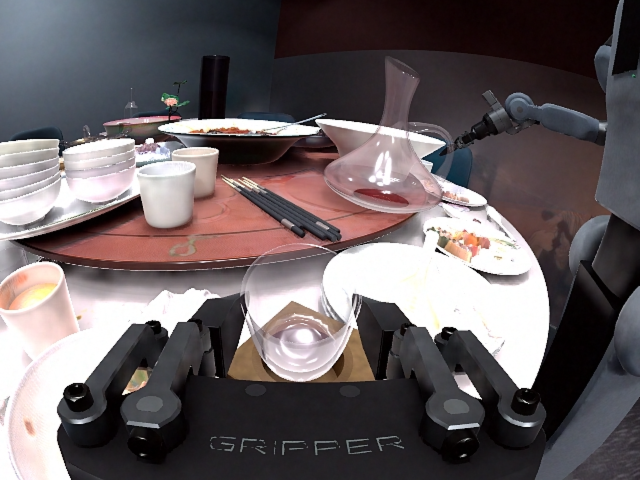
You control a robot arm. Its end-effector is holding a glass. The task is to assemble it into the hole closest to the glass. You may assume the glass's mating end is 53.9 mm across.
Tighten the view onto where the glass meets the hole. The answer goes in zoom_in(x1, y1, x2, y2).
zoom_in(110, 160, 390, 440)
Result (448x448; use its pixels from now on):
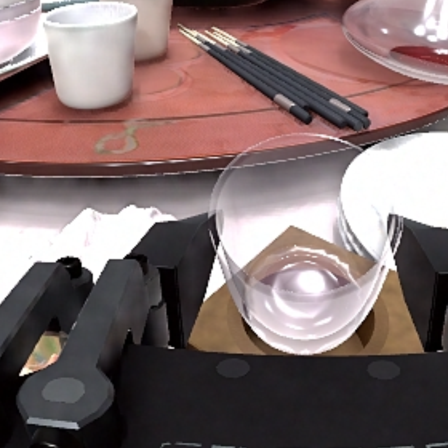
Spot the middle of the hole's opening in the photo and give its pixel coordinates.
(308, 313)
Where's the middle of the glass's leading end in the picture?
(303, 296)
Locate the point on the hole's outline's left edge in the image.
(242, 304)
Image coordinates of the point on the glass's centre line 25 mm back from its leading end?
(304, 271)
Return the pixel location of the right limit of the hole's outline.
(375, 319)
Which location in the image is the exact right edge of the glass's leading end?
(364, 302)
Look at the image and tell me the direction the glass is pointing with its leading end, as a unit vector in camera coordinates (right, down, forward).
[-0.07, 0.66, 0.75]
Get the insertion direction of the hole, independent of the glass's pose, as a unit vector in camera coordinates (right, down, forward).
[-0.11, 0.89, 0.44]
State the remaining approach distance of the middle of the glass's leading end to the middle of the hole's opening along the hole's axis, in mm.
10 mm
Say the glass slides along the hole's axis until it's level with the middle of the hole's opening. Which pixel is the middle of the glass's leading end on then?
(302, 313)
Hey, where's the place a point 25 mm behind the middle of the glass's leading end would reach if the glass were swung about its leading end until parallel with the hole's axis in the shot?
(308, 250)
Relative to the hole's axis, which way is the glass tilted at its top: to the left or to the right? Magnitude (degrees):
1.6° left
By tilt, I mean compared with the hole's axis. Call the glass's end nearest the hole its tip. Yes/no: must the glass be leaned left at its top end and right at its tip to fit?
no
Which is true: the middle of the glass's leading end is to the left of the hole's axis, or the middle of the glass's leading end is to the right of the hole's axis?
left
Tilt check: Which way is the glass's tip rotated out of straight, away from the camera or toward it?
The tip is rotated 22.1° away from the camera.
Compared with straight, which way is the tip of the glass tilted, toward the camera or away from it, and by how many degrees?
Away from the camera, 22.1°
